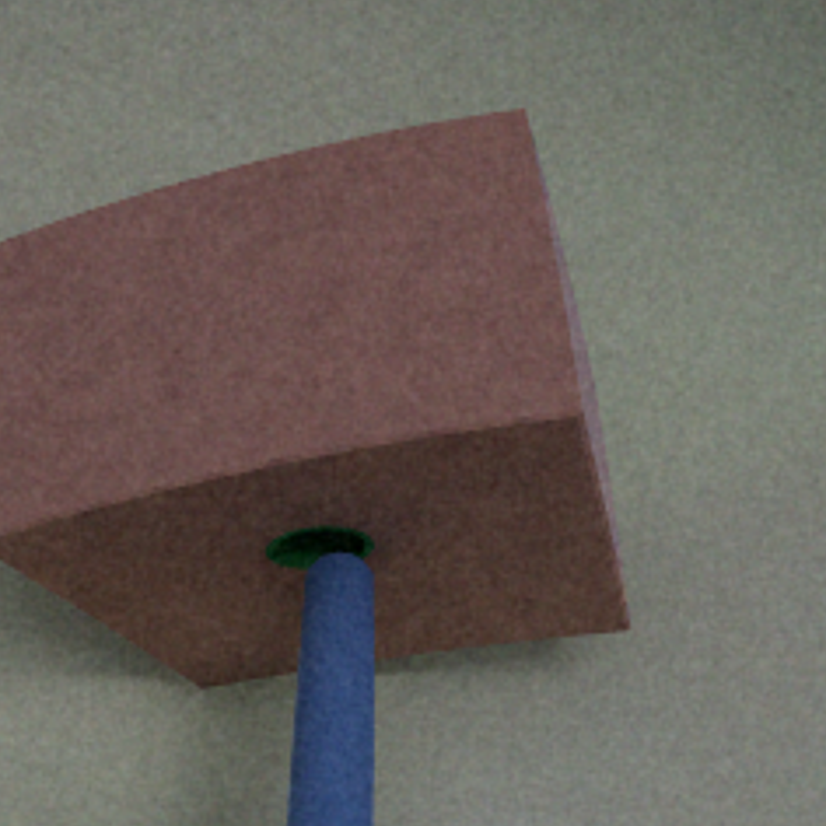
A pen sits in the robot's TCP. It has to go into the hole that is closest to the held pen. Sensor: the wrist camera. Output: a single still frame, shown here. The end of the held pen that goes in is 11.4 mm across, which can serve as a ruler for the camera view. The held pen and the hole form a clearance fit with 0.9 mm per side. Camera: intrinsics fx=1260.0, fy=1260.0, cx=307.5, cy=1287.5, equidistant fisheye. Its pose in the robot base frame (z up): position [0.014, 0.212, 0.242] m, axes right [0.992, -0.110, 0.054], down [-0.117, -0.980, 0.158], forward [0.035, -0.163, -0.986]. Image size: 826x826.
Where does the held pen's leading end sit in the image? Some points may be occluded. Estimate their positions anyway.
(340, 566)
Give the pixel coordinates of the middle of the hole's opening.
(319, 548)
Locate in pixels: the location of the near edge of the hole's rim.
(318, 530)
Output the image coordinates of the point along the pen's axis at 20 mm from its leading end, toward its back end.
(335, 678)
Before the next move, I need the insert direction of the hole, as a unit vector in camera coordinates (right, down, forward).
[-0.07, -0.98, -0.16]
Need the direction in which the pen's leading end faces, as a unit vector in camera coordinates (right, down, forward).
[0.04, -1.00, 0.04]
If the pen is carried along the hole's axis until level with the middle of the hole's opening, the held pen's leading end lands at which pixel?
(338, 552)
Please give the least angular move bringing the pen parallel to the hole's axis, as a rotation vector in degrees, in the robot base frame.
[11, 0, 7]
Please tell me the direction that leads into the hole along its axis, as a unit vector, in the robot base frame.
[0.04, 1.00, 0.00]
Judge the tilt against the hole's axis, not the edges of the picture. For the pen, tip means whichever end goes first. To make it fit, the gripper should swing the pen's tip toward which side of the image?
Left
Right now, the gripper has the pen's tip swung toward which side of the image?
Right
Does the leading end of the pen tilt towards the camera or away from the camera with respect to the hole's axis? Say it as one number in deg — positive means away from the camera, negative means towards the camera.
12
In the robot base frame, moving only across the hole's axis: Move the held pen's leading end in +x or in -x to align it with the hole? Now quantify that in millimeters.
2.9 mm -x
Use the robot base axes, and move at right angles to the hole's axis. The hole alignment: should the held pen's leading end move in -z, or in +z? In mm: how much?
1.7 mm +z
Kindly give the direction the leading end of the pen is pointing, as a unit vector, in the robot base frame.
[0.16, 0.97, -0.19]
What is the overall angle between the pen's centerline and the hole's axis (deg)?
13
